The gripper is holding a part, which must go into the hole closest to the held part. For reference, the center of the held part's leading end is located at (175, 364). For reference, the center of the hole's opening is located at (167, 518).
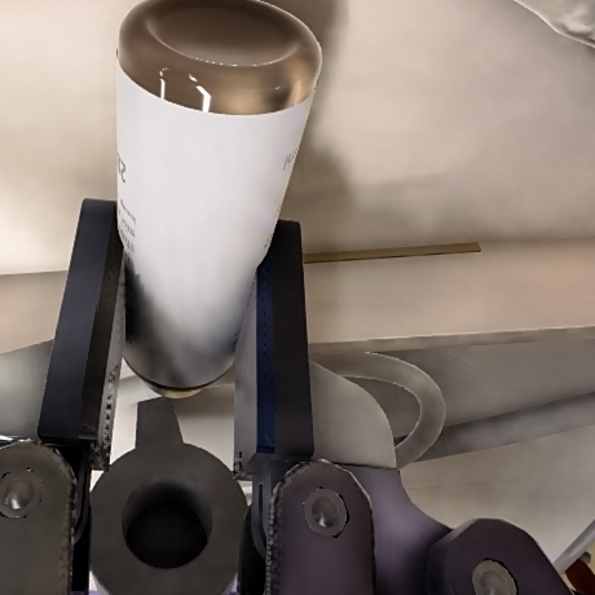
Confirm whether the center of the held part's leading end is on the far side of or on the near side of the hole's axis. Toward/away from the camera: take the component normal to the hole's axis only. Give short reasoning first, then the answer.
Leading end at (175, 364), hole at (167, 518)
Gap along the axis ≈ 61.7 mm
Pushed straight in, it lands at (170, 479)
Its miss has a component of 39.6 px to the far side
Scale that way ≈ 3.47 px/mm
Offset = 39.6 / 3.47 = 11.4 mm
Answer: Far side
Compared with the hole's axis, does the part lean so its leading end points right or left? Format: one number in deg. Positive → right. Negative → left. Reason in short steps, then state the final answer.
Leading end at (175, 364)
50 mm back along its center line: (202, 171)
If it were straight, that would be at (184, 167)
The difference has a component of 18.4 px right
At about 7.08 px/mm, that's 18.4 / 7.08 = 2.6 mm
Its rear end leans asin(2.6 / 50) = 3° that way, so its leading end points left
Answer: -3
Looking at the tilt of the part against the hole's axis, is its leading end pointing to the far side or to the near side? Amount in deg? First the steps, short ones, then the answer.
If it were straight, the part would be seen about 33° from end-on
It's seen about 33° from end-on
Its rear end leans 33 - 33 = 0°
Answer: 0°
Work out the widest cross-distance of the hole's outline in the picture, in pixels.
95
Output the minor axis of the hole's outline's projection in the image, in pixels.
91
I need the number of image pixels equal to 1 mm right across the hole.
3.5
